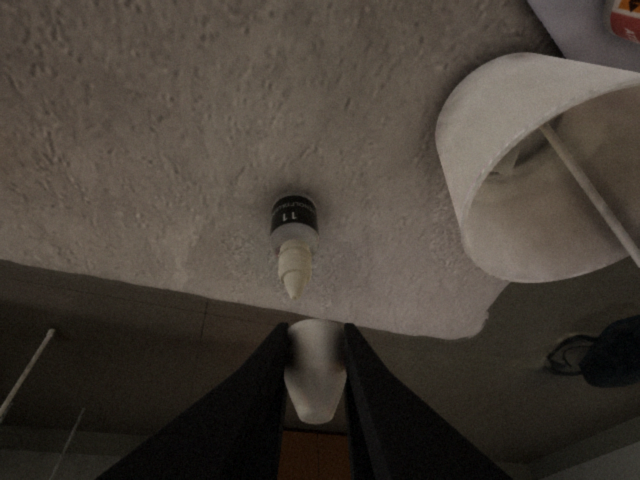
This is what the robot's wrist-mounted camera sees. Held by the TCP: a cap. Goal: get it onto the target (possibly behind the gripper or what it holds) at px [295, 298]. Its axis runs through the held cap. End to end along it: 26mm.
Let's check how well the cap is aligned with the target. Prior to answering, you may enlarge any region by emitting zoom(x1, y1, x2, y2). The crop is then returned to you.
zoom(190, 200, 420, 430)
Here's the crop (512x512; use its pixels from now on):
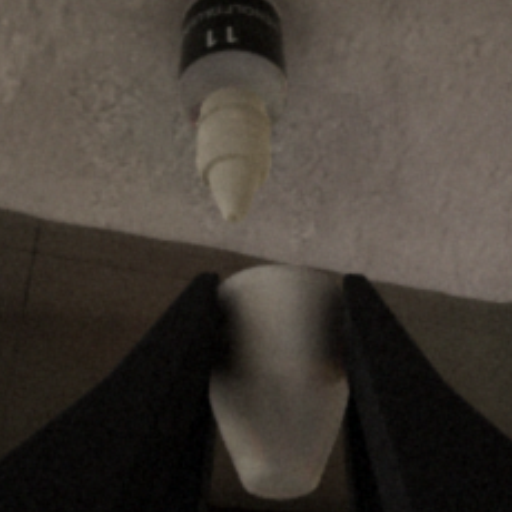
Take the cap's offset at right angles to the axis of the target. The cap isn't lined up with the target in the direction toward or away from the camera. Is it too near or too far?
Too near
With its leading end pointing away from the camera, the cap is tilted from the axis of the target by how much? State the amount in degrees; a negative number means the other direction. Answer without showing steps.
-1
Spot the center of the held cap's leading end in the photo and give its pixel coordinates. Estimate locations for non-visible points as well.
(277, 301)
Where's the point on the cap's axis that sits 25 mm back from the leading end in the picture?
(280, 481)
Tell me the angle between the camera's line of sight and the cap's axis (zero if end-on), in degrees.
58°
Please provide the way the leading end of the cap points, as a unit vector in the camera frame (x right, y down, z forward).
[-0.03, -0.67, 0.74]
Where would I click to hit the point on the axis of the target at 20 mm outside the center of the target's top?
(232, 325)
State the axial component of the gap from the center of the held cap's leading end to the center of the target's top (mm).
18.8 mm
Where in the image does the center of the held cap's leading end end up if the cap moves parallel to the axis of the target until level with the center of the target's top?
(275, 202)
